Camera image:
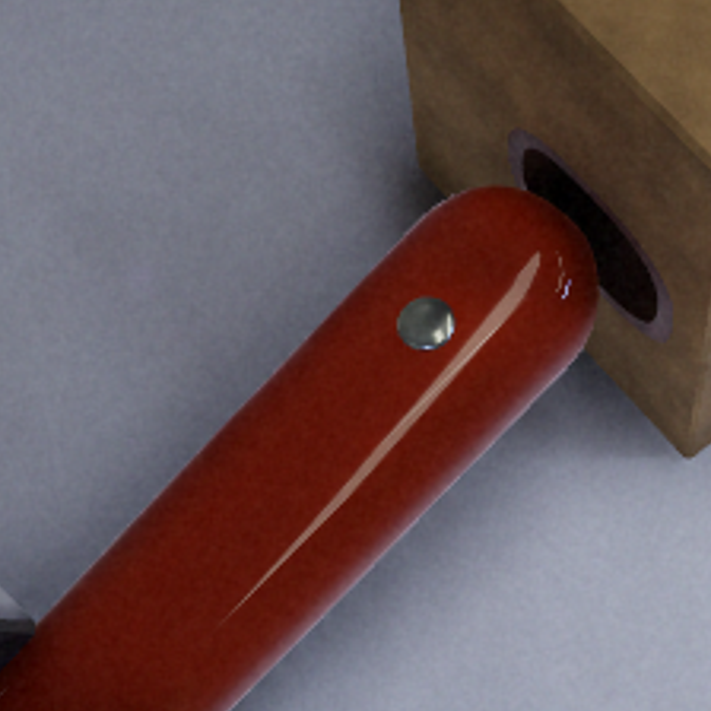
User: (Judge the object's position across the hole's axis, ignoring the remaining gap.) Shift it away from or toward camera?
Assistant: Away

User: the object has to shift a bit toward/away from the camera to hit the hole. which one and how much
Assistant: away, 2.1 mm

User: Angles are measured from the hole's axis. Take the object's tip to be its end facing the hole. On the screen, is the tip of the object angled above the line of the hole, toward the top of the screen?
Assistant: Yes

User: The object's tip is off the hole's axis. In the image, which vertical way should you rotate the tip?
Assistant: Down

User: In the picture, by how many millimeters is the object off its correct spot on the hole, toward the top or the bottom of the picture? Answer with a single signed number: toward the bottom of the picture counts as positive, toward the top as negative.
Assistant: -2.4 mm

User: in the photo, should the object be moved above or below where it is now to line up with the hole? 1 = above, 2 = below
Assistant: 2
